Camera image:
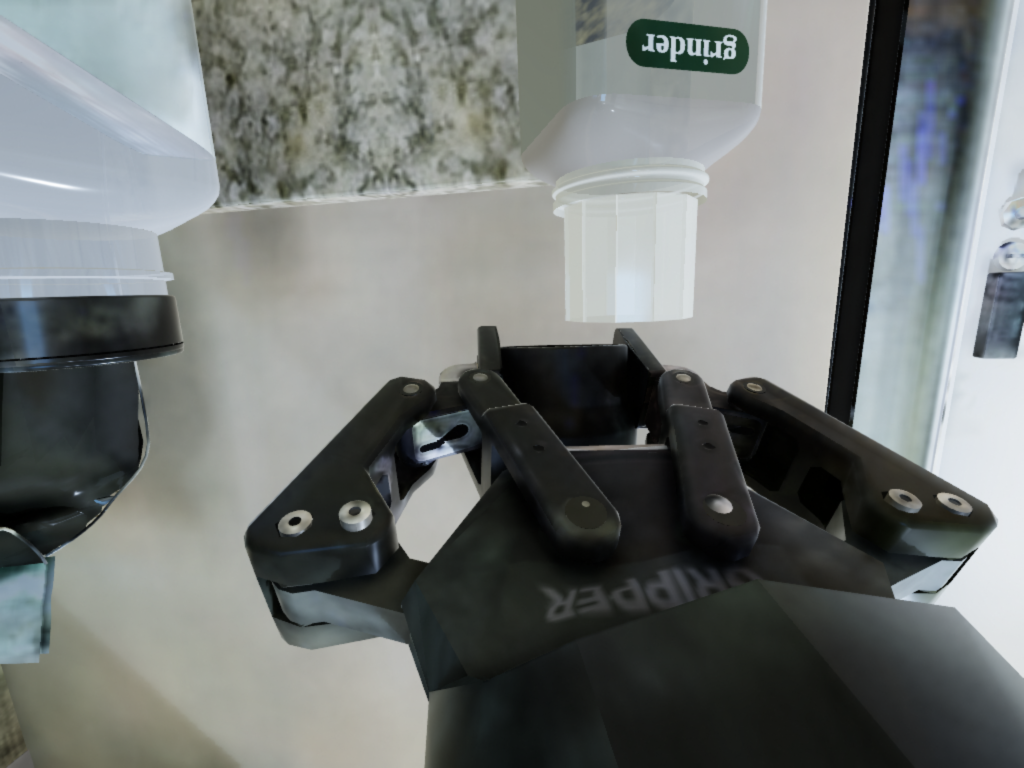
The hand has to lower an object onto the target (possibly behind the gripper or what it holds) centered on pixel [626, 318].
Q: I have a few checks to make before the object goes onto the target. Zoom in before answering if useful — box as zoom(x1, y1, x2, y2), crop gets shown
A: zoom(350, 170, 780, 600)
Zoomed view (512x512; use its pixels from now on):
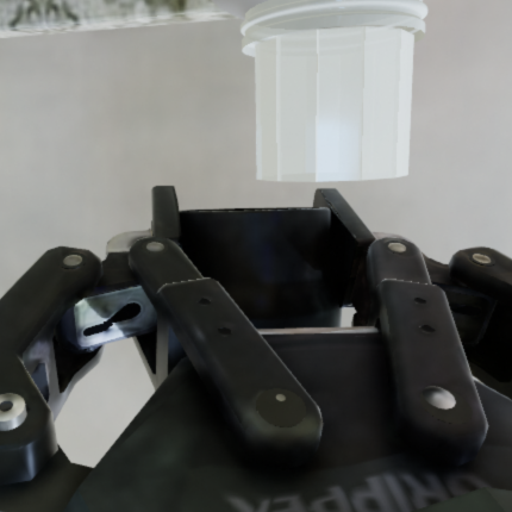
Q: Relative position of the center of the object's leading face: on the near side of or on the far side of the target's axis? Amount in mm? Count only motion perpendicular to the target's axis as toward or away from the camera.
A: Can't tell exactly from this view: probably between 5.0 mm to the near side and 10.0 mm to the far side. I'd look again from closer, or from another side.
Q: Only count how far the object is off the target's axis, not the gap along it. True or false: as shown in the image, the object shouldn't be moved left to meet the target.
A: True
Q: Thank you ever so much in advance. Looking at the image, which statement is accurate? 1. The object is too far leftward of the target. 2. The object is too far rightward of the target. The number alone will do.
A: 1
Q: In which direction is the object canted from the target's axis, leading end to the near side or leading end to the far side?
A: Far side
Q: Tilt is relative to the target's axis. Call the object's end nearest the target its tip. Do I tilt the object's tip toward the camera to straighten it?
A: Yes.
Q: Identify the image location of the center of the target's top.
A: (328, 176)
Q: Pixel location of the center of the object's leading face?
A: (248, 208)
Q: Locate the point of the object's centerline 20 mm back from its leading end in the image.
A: (249, 275)
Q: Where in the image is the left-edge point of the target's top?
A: (255, 178)
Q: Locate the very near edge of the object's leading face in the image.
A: (242, 210)
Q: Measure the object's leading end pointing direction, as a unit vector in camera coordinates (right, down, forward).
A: [-0.03, -0.99, -0.10]
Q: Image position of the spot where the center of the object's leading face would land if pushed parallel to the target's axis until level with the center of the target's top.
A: (248, 178)
